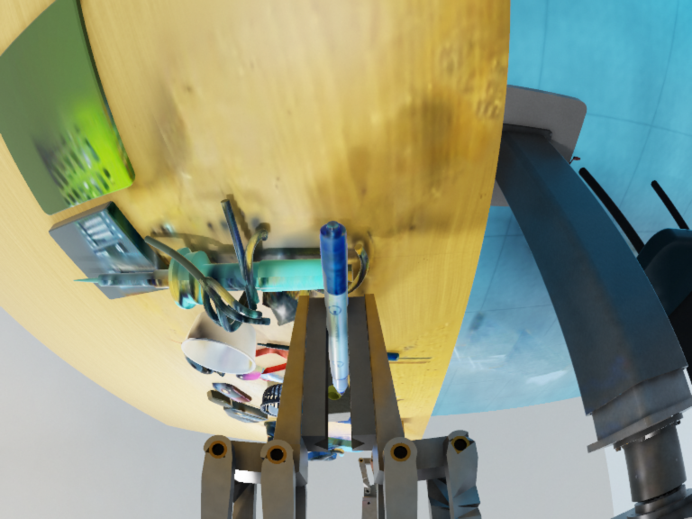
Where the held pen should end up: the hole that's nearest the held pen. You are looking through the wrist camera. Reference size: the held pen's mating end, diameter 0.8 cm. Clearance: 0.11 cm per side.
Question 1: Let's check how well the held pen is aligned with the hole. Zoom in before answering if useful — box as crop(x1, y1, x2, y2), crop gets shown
crop(280, 370, 380, 470)
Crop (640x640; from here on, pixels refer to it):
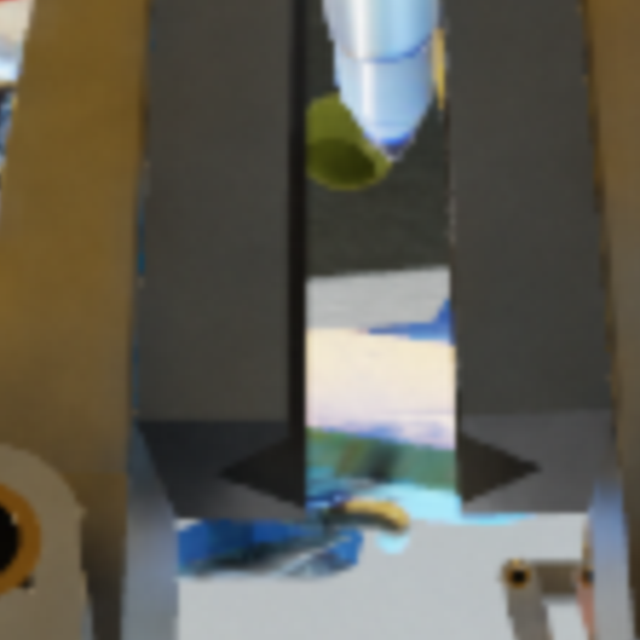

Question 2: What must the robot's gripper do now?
Swing the held pen's tail end 10° right and 5° to the near side, pivoting on its leading end. Move the held pen 5 mm left and 7 mm to the far side. Then push it straight in.
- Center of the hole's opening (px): (345, 141)
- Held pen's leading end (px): (392, 157)
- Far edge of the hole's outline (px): (359, 101)
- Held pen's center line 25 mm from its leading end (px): (385, 32)
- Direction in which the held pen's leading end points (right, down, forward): [0.01, 0.77, 0.64]
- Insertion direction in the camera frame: [-0.13, 0.67, 0.73]
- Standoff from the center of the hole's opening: 20 mm
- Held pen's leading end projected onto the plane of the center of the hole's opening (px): (370, 213)
